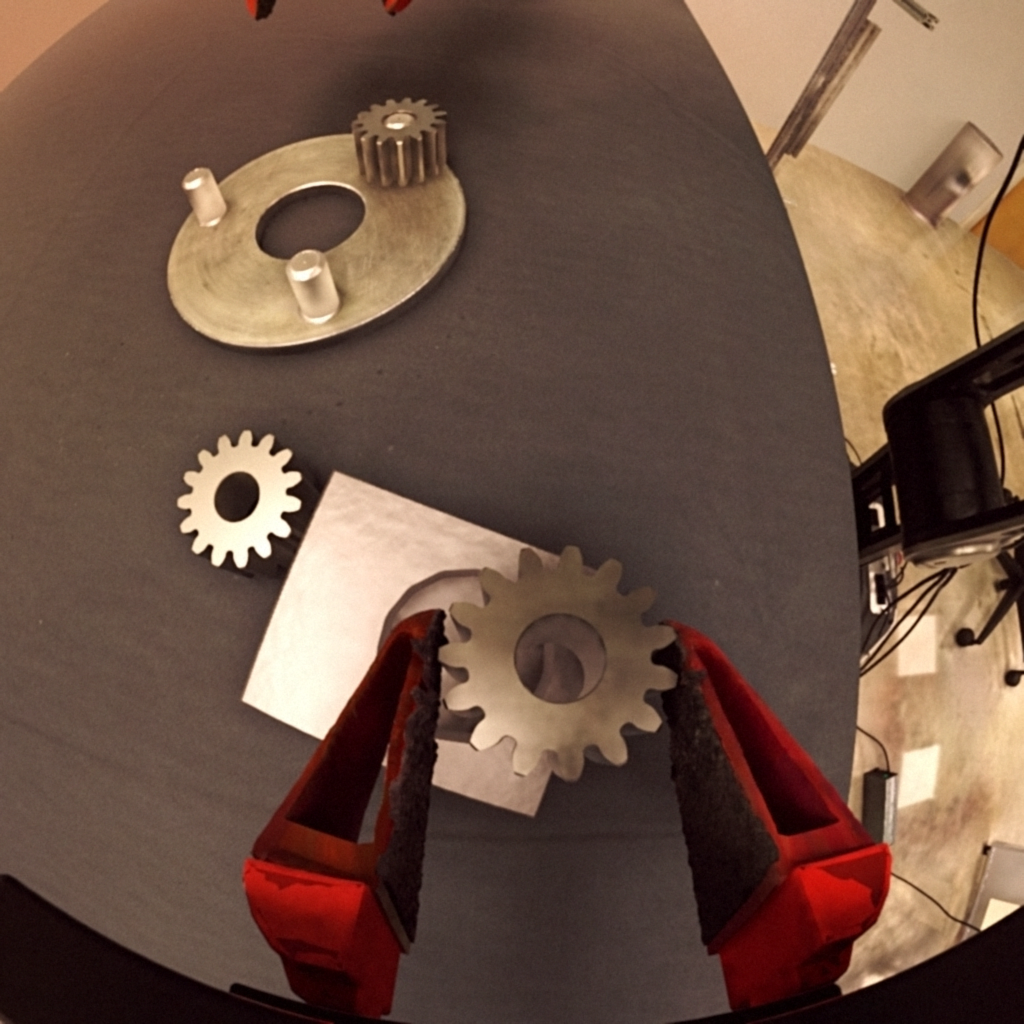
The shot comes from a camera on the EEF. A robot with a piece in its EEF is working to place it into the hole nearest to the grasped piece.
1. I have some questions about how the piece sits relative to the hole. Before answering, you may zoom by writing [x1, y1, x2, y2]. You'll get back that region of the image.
[310, 390, 770, 850]
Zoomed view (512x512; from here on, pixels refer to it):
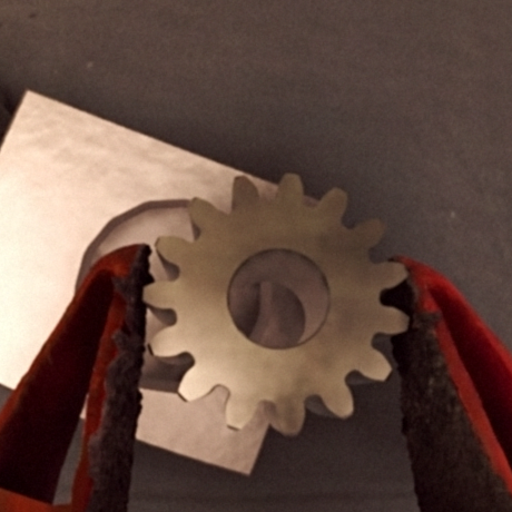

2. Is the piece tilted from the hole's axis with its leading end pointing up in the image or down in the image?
down

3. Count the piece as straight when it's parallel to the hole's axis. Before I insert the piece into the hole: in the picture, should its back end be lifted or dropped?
Dropped

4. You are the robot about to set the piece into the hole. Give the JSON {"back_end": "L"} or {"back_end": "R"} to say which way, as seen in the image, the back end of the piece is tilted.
{"back_end": "L"}

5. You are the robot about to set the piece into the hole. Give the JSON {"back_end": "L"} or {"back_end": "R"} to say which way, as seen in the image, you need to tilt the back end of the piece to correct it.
{"back_end": "R"}

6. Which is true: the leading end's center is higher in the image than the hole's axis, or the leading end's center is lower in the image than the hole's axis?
lower
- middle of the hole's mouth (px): (173, 296)
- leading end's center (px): (266, 319)
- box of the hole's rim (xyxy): [75, 199, 271, 393]
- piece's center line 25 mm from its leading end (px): (279, 298)

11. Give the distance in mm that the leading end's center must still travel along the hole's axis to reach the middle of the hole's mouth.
Unclear when looking along the axis: roughly 11 to 25 mm. A look from the side would settle it.
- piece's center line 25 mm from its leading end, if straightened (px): (294, 330)
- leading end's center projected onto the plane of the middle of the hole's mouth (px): (256, 315)
